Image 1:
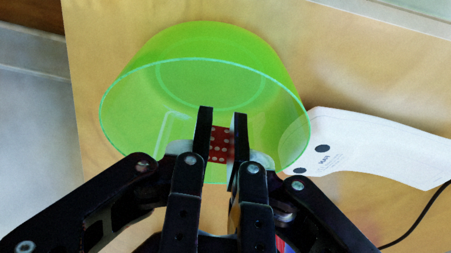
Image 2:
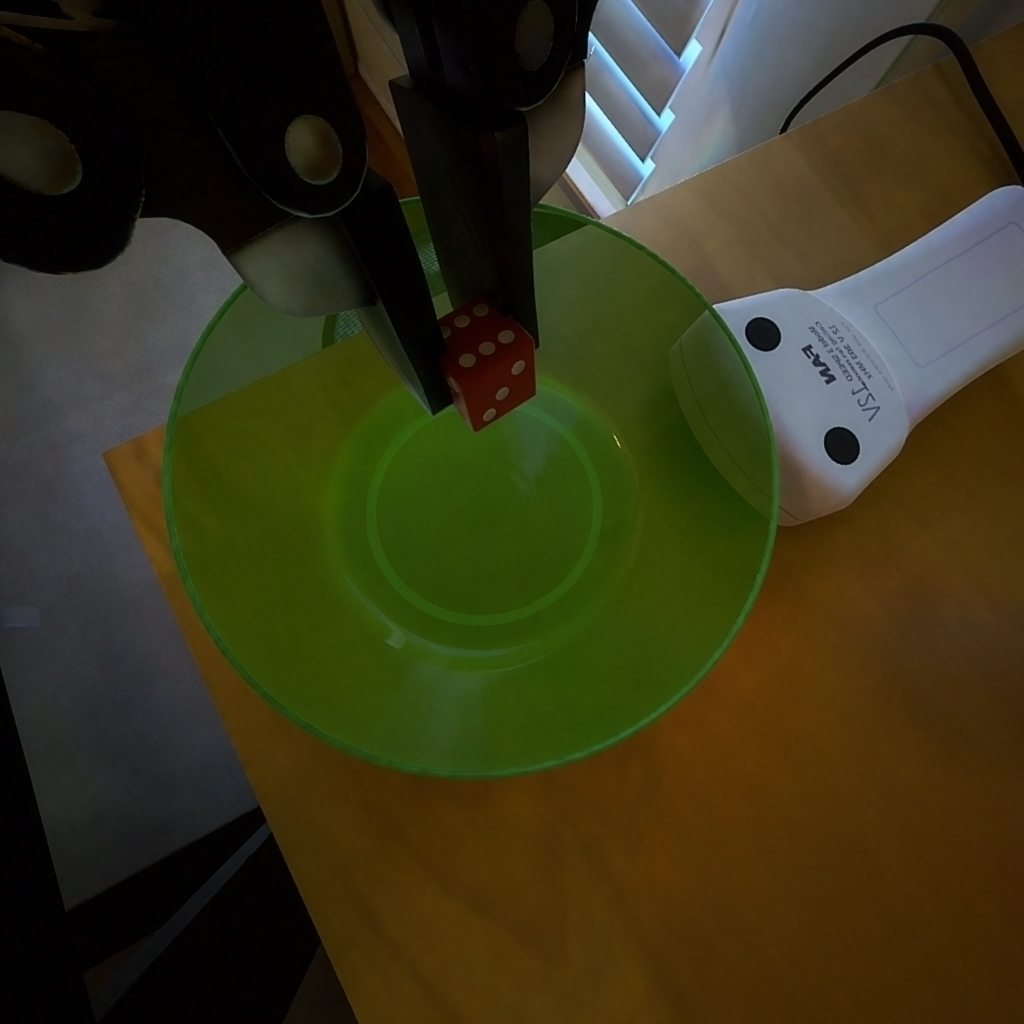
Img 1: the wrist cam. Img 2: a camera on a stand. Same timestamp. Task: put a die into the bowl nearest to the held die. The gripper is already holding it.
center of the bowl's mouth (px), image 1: (205, 136)
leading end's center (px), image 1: (216, 135)
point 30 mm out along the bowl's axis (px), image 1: (199, 183)
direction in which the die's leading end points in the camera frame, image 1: [0.02, -0.65, 0.76]
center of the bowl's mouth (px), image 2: (483, 443)
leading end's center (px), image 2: (486, 390)
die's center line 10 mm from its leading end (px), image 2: (478, 353)
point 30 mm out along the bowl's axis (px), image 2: (482, 360)
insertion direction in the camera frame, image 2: [-0.06, 0.20, 0.98]
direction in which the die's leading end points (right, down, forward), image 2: [0.08, 0.38, 0.92]
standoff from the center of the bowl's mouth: 0.33 cm
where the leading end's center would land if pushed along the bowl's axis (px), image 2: (486, 398)
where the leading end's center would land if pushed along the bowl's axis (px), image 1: (217, 130)

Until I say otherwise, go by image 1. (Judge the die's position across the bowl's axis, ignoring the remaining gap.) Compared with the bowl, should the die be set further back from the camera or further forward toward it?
Further back

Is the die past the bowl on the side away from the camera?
No

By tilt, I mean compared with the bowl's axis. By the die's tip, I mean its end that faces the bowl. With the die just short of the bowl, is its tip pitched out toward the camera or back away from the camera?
Back away from the camera

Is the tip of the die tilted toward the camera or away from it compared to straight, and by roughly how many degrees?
Away from the camera, 13.7°

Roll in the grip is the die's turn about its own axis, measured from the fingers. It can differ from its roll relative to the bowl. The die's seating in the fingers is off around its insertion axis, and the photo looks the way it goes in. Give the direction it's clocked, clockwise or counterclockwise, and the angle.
clockwise, 1.7°

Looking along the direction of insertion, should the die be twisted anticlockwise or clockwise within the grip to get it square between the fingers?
anticlockwise

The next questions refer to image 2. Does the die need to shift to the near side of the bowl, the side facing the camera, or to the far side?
near

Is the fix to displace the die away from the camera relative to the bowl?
No
